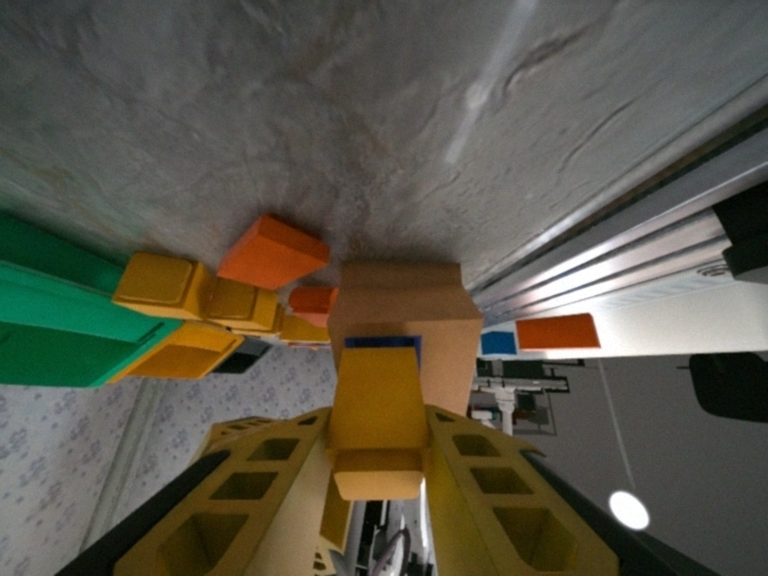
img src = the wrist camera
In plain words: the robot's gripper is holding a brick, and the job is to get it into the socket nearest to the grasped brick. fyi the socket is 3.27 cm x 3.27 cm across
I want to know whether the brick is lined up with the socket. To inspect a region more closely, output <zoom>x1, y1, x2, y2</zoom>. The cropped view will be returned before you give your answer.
<zoom>270, 290, 500, 520</zoom>
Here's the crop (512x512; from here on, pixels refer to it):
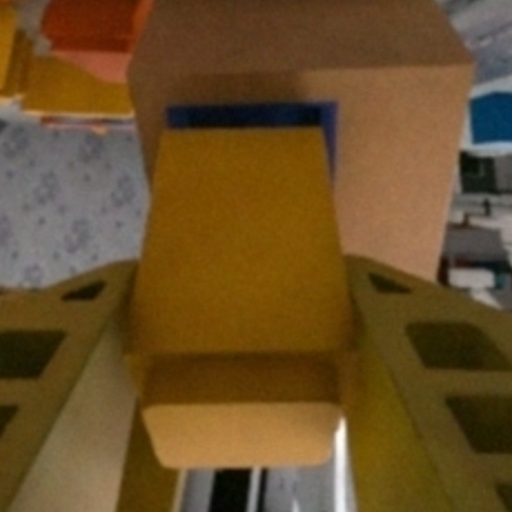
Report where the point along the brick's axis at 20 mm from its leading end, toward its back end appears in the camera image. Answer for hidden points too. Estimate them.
(243, 273)
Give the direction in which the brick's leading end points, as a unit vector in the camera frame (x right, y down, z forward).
[-0.01, -0.55, 0.83]
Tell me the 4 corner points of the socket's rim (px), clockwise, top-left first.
(172, 111), (330, 106), (327, 215), (189, 218)
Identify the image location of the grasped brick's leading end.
(244, 179)
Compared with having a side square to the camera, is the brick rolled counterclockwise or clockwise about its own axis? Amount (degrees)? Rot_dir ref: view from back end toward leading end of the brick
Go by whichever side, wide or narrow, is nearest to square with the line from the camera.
1.4° counterclockwise
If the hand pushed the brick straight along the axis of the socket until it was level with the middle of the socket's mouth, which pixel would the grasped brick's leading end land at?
(244, 165)
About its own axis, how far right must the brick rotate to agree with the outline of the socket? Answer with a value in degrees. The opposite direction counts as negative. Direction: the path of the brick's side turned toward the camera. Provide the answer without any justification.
-2.0
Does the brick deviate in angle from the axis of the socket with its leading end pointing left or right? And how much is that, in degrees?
1.4° left
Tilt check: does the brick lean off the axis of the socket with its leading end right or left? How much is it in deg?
1.4° left
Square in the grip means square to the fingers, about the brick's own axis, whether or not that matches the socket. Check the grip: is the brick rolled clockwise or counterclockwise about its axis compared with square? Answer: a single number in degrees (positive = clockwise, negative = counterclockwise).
-1.2
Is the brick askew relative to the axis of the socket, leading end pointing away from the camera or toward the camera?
Toward
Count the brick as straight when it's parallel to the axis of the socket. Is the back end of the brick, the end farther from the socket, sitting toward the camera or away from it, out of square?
Away from it
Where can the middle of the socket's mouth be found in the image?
(254, 166)
